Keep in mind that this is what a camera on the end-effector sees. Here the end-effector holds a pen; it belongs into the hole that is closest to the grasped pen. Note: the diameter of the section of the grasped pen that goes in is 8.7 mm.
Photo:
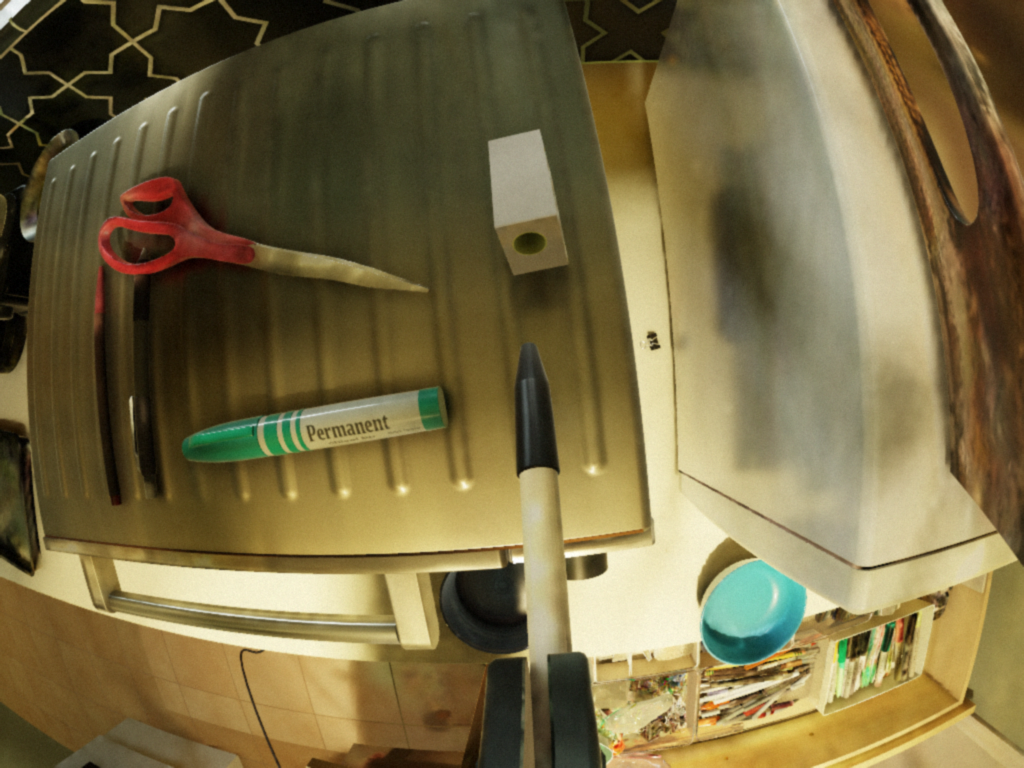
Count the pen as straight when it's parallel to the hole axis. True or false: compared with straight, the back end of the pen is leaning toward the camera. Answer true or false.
true
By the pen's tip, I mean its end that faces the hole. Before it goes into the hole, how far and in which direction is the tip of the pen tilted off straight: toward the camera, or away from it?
7° away from the camera
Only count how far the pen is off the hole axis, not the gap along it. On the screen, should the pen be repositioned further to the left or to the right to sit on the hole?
It should be repositioned further to the right.
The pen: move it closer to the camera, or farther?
Farther
